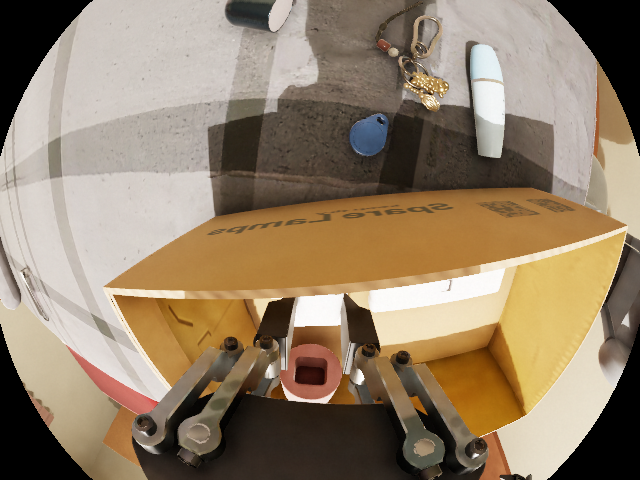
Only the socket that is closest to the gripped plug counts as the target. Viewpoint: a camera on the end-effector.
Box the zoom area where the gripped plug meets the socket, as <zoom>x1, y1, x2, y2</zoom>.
<zoom>220, 260, 390, 430</zoom>
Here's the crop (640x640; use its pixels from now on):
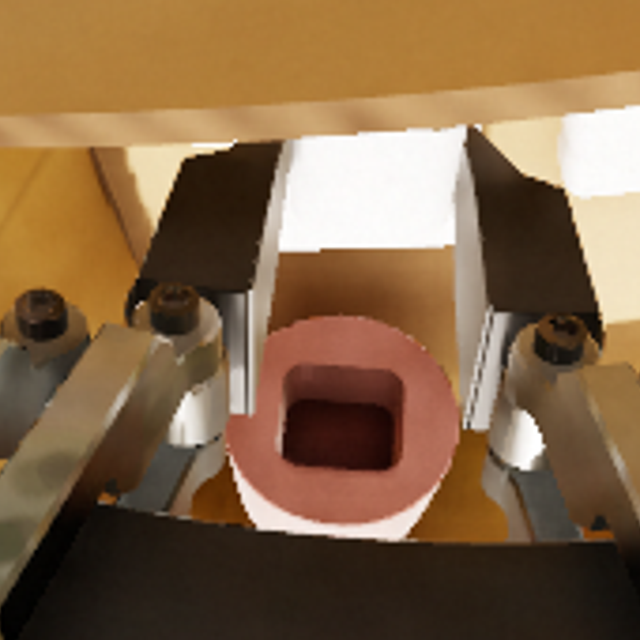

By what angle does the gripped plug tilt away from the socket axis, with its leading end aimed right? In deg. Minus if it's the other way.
+1

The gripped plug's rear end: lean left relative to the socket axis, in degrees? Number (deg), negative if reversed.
+1

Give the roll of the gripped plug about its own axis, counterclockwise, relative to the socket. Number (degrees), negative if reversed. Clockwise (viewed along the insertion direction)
+1

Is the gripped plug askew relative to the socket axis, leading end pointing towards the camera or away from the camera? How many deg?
6° towards

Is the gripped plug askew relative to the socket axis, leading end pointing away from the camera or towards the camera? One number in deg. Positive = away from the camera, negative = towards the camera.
-6

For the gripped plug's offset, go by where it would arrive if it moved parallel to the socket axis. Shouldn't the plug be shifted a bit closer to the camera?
Yes

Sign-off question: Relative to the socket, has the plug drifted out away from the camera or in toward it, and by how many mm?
Out away from the camera, 19.7 mm
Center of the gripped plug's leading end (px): x=371, y=184
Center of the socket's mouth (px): x=341, y=416
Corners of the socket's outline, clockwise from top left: x=285, y=360, x=405, y=370, x=402, y=473, x=273, y=463
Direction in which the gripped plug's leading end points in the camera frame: [-0.07, 0.84, 0.54]
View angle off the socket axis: 19°

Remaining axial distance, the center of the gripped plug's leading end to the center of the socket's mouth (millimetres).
Unclear at this size: about 53 to 75 mm. A closer look would settle it.
